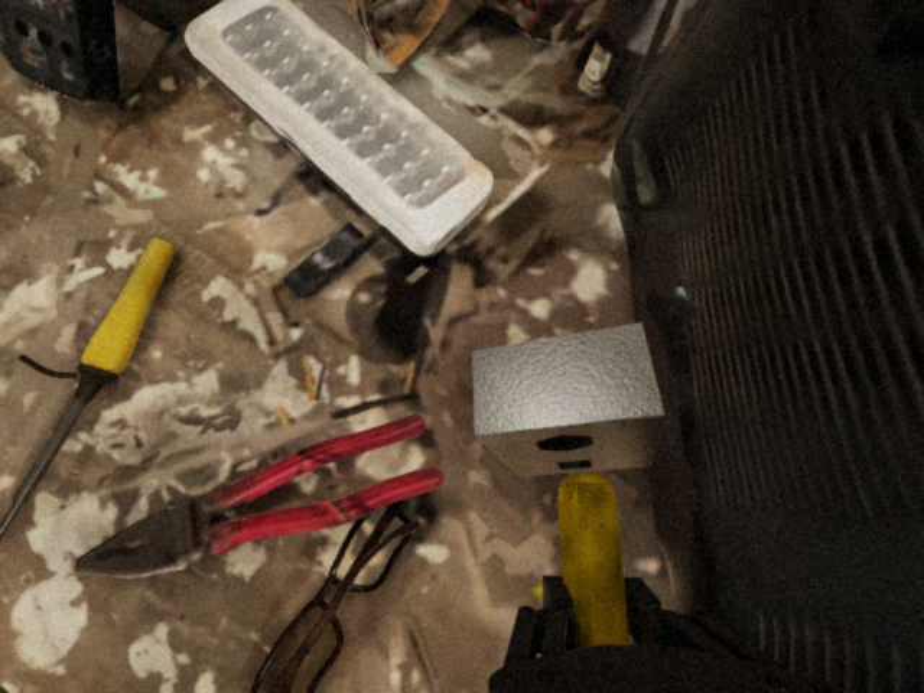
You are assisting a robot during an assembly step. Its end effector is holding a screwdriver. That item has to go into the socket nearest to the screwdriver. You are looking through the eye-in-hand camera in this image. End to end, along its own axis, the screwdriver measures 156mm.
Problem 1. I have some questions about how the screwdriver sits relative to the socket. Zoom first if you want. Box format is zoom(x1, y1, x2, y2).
zoom(370, 393, 670, 693)
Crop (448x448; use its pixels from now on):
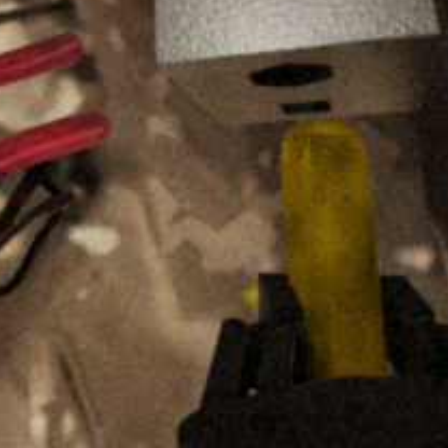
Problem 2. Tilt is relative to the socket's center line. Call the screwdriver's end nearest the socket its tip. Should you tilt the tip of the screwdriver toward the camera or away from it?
away
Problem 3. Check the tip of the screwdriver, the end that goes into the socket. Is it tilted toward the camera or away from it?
Toward the camera
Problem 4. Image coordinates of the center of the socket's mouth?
(290, 75)
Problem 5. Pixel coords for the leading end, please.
(322, 120)
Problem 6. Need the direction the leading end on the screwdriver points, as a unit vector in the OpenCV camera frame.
[0.02, -0.95, 0.30]
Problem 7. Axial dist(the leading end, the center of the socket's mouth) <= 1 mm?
No
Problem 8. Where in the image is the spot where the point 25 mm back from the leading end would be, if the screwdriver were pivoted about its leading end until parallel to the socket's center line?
(336, 212)
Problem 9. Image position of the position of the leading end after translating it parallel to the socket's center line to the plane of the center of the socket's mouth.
(315, 73)
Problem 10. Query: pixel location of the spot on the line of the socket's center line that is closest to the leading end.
(296, 121)
